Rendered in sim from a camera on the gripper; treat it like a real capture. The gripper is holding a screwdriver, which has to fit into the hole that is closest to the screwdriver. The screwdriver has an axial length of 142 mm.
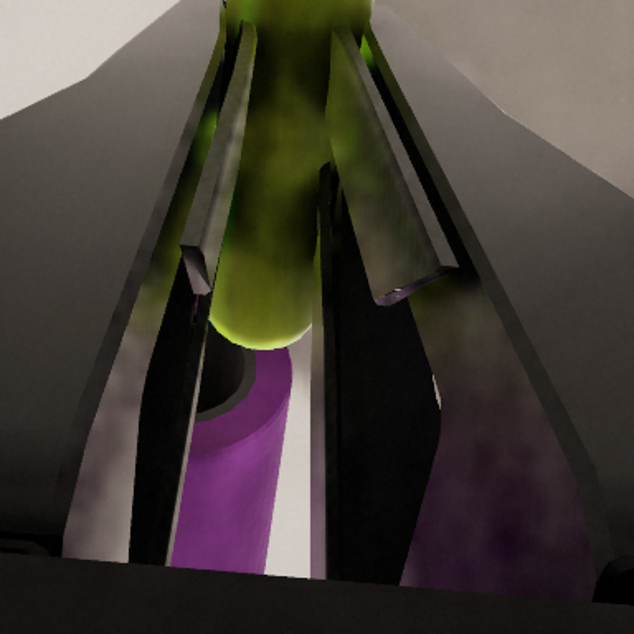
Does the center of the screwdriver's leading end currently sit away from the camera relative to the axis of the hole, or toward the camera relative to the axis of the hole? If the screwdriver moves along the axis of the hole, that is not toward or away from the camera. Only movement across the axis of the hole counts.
toward
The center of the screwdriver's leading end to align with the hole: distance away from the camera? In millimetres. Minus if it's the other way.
12.0
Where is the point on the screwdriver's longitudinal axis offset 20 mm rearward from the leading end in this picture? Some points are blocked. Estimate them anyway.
[278, 166]
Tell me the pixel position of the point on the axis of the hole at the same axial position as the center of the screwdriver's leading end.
[184, 240]
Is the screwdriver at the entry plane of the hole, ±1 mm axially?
no
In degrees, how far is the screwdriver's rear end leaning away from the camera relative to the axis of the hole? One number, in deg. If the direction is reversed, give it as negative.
0
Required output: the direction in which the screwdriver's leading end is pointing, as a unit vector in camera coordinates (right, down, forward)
[-0.12, 0.87, 0.48]
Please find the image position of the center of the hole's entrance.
[174, 361]
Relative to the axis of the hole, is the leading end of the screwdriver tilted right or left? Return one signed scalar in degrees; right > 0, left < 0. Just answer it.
0
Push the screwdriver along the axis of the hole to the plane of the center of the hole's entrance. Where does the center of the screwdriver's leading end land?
[243, 449]
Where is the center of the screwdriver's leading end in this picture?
[259, 324]
